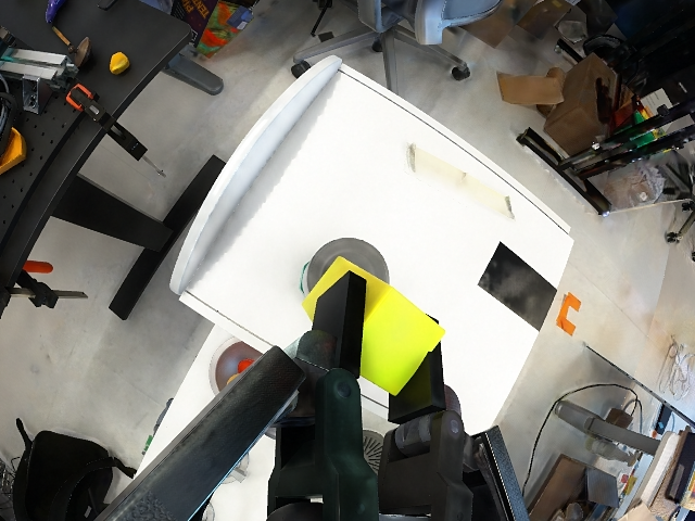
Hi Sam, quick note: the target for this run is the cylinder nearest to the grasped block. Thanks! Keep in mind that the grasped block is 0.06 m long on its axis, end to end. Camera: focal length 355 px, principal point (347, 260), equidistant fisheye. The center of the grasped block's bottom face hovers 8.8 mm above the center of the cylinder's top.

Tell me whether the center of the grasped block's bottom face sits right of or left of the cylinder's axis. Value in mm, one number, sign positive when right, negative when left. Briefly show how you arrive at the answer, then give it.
Leading end at (342, 296), cylinder at (347, 280)
Gap along the axis ≈ 8.8 mm
Pushed straight on, it lands at (339, 296)
Its miss has a component of 8.3 px left
Scale that way ≈ 1.95 px/mm
Offset = 8.3 / 1.95 = 4.3 mm
Final answer: -4.3
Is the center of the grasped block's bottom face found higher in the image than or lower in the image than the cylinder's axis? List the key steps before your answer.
Leading end at (342, 296), cylinder at (347, 280)
Gap along the axis ≈ 8.8 mm
Pushed straight on, it lands at (339, 296)
Its miss has a component of 15.9 px down in the image
Scale that way ≈ 1.97 px/mm
Offset = 15.9 / 1.97 = 8.1 mm
Final answer: lower
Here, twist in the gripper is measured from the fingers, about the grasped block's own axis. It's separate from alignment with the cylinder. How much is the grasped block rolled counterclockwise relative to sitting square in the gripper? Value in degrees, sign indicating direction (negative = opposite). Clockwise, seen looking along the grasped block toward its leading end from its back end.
-9
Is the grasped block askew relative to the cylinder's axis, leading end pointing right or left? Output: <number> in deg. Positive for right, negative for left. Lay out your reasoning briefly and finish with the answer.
Leading end at (342, 296)
50 mm back along its center line: (382, 334)
If it were straight, that would be at (363, 299)
The difference has a component of 20.3 px right
At about 2.8 px/mm, that's 20.3 / 2.8 = 7.3 mm
Its back end leans asin(7.3 / 50) = 8° that way, so its leading end points left
Final answer: -8
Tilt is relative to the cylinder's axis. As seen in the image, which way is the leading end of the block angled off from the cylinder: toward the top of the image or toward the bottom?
top
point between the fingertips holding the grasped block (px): (380, 308)
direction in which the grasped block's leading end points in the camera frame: [-0.30, -0.18, 0.94]
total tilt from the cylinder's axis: 17°
